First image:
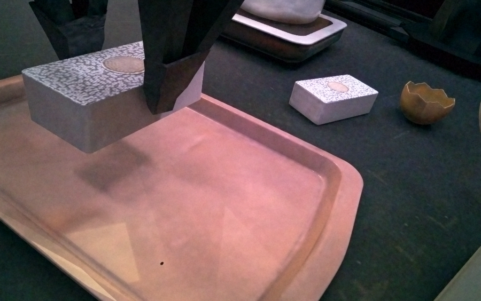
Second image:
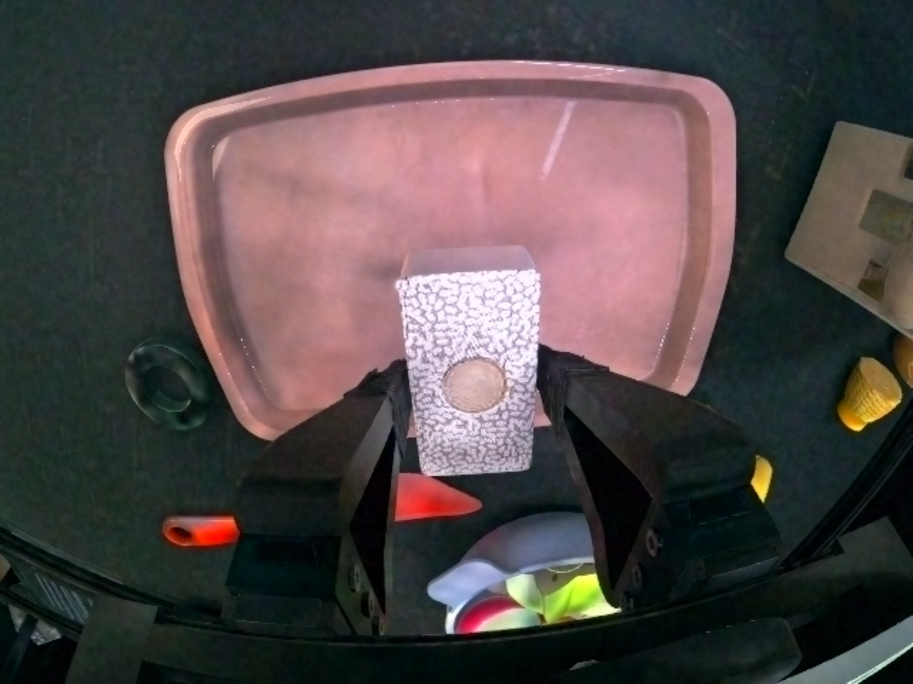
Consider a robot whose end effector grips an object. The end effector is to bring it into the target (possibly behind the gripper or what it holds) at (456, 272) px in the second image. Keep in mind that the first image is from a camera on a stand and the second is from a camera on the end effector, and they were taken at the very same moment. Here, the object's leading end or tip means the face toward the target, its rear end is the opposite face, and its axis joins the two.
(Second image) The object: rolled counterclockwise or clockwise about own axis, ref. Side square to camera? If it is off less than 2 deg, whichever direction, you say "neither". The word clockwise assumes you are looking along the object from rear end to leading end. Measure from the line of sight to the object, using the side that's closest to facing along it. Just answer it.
Clockwise
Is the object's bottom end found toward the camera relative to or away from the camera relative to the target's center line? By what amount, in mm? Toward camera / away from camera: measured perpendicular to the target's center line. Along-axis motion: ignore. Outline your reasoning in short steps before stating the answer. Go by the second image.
The second image: leading end at (470, 351), target at (456, 272)
The first image: leading end at (126, 107), target at (145, 146)
Let g be the gap along the axis, d the offset away from the second image's camera, and s the offset to the right in the second image
s ≈ 0.1 mm
In the second image it looks 25.8 mm out along the axis: 0.35 g + 0.94 d = 25.8
In the first image it looks 17.6 mm out along the axis: 0.8 g - 0.47 d - 0.36 s = 17.6
Solving: g = 31.3 mm, d = 15.8 mm
Final answer: Away, 15.8 mm
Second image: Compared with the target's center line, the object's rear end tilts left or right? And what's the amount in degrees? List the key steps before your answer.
Leading end at (470, 351)
20 mm back along its center line: (474, 386)
If it were straight, that would be at (476, 385)
The difference has a component of 2.0 px left
At about 3.47 px/mm, that's 2.0 / 3.47 = 0.6 mm
Its rear end leans asin(0.6 / 20) = 2° that way, so its leading end points right
Final answer: Left, 2 deg
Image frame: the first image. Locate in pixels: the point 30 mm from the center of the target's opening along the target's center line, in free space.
(147, 98)
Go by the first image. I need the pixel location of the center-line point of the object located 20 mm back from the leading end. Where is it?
(125, 67)
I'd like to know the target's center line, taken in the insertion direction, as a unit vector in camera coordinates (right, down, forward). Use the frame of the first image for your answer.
[-0.19, 0.80, 0.57]
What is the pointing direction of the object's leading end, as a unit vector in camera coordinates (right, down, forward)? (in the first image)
[-0.17, 0.81, 0.56]
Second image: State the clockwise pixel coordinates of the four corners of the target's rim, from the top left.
(166, 130), (716, 98), (676, 396), (245, 429)
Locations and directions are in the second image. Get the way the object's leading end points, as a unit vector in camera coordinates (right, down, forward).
[-0.03, -0.48, 0.87]
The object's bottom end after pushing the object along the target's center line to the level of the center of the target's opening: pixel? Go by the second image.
(463, 310)
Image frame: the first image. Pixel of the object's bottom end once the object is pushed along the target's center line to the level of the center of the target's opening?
(126, 159)
